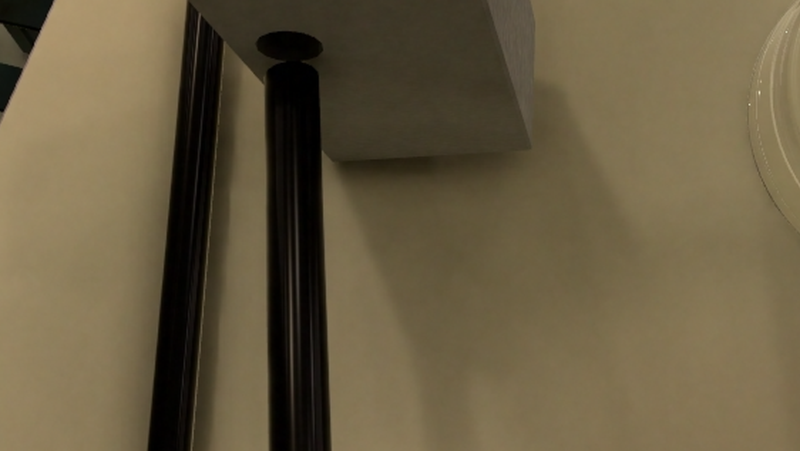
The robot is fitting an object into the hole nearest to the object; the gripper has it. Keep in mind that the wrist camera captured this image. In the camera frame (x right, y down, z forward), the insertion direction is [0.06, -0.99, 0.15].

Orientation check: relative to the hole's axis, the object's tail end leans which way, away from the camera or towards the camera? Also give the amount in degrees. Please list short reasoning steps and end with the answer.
If it were straight, the object would be seen about 66° from end-on
It's seen about 55° from end-on
Its tail end leans 66 - 55 = 11° towards the camera, so its leading end points away from the camera
Final answer: towards, 11°
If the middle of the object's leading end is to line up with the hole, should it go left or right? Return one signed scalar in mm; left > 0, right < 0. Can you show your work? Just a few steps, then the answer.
Leading end at (291, 77), hole at (289, 46)
Gap along the axis ≈ 3.8 mm
Pushed straight in, it lands at (292, 60)
Its miss has a component of 4.3 px right
Scale that way ≈ 4.84 px/mm
Offset = 4.3 / 4.84 = 0.9 mm
Final answer: 0.9
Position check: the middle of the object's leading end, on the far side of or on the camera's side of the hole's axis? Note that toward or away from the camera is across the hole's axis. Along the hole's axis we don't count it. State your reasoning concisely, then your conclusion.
Leading end at (291, 77), hole at (289, 46)
Gap along the axis ≈ 3.8 mm
Pushed straight in, it lands at (292, 60)
Its miss has a component of 13.7 px away from the camera
Scale that way ≈ 2.12 px/mm
Offset = 13.7 / 2.12 = 6.5 mm
Final answer: far side
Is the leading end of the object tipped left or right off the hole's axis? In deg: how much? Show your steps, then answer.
Leading end at (291, 77)
50 mm back along its center line: (296, 298)
If it were straight, that would be at (276, 312)
The difference has a component of 18.7 px right
At about 5.09 px/mm, that's 18.7 / 5.09 = 3.7 mm
Its tail end leans asin(3.7 / 50) = 4° that way, so its leading end points left
Final answer: left, 4°
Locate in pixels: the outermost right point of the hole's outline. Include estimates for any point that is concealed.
(323, 48)
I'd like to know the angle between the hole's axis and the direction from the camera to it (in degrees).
65°
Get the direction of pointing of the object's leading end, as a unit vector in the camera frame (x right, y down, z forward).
[-0.01, -0.94, 0.35]
